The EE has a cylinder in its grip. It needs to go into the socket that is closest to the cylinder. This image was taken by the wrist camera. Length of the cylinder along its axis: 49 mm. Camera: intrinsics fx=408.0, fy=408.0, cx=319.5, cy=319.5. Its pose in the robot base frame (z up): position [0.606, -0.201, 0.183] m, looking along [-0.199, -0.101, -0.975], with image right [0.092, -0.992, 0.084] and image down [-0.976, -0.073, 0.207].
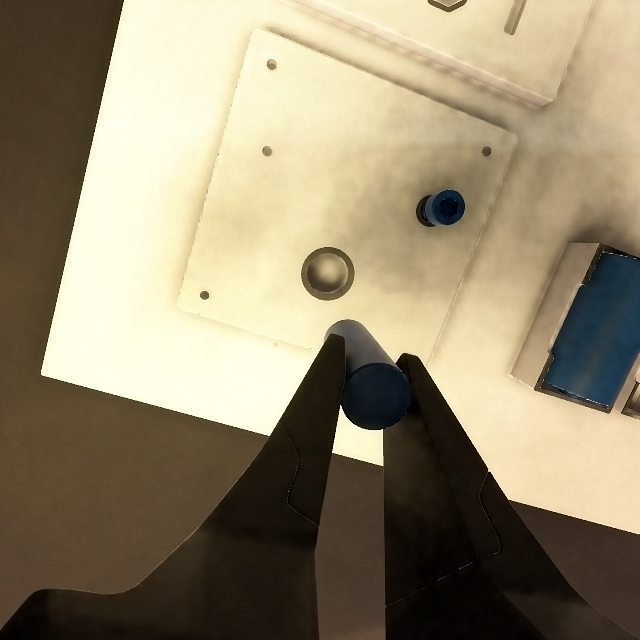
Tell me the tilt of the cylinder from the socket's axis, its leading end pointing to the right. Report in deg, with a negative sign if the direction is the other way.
0.8
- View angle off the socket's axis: 8.2 deg
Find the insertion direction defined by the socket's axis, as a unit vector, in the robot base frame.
[0.00, 0.00, -1.00]
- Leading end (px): (346, 342)
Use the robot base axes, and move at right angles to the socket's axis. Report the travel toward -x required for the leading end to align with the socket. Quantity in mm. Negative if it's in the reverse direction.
-19
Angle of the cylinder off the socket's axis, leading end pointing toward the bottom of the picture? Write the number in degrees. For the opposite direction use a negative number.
0.5
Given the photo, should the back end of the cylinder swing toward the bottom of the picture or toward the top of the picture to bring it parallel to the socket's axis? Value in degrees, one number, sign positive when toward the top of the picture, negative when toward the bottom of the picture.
-0.5
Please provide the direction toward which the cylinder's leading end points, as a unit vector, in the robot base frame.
[-0.01, -0.02, -1.00]
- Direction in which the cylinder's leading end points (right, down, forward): [-0.07, -0.20, 0.98]
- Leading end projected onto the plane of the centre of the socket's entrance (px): (334, 320)
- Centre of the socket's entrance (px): (328, 274)
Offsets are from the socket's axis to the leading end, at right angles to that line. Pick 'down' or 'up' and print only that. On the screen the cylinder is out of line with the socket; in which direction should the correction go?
up
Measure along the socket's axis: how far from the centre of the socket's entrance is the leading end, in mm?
Unclear from nearly end-on: roughly 27 to 45 mm. A look from the side would settle it.
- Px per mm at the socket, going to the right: 2.4
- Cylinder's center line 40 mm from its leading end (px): (368, 383)
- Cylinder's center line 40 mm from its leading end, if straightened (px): (371, 384)
